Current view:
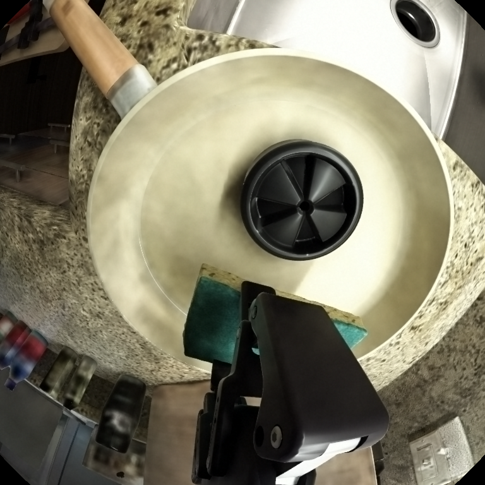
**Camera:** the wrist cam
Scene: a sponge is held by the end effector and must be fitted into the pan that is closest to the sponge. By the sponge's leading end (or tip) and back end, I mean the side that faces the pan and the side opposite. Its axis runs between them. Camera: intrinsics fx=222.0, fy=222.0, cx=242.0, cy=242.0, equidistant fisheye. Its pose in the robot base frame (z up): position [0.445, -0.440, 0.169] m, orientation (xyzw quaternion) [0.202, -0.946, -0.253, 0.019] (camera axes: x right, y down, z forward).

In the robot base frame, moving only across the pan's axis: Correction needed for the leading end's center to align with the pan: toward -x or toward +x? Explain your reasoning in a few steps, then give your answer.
Move to the right ≈ 8.2 mm, along [-0.86, -0.50, 0.00]
Move away from the viewer ≈ -26.9 mm, along [-0.50, 0.86, 0.00]
x: 8.2 × -0.86 + -26.9 × -0.5 = 6.4 mm
Final answer: +x
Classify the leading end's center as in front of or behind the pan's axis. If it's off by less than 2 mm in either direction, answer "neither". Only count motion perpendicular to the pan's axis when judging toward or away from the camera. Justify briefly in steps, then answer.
Leading end at (268, 328), pan at (278, 290)
Gap along the axis ≈ 10.1 mm
Pushed straight in, it lands at (267, 317)
Its miss has a component of 26.2 px away from the viewer
Scale that way ≈ 0.97 px/mm
Offset = 26.2 / 0.97 = 27.0 mm
Final answer: behind
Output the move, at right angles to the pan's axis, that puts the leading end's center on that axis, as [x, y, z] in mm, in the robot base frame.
[6.4, -27.4, 0.0]
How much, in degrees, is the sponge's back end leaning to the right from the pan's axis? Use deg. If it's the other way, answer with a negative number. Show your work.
Leading end at (268, 328)
10 mm back along its center line: (267, 337)
If it were straight, that would be at (268, 338)
The difference has a component of 0.8 px to the left
At about 1.45 px/mm, that's 0.8 / 1.45 = 0.6 mm
Its back end leans asin(0.6 / 10) = 3° that way, so its leading end points to the right
Final answer: -3
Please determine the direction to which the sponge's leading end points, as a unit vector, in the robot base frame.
[-0.11, 0.08, -0.99]
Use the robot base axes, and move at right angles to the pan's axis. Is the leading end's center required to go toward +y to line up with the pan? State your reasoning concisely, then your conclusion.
Move to the right ≈ 8.2 mm, along [-0.86, -0.50, 0.00]
Move away from the viewer ≈ -26.9 mm, along [-0.50, 0.86, 0.00]
y: 8.2 × -0.5 + -26.9 × 0.86 = -27.2 mm
Final answer: no
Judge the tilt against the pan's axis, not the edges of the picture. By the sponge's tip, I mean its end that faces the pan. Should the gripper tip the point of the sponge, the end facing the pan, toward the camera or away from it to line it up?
Toward the camera
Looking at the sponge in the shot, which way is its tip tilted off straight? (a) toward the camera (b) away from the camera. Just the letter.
b
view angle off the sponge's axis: 44°
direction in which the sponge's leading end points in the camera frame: [0.13, -0.38, 0.92]
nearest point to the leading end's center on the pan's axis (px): (278, 301)
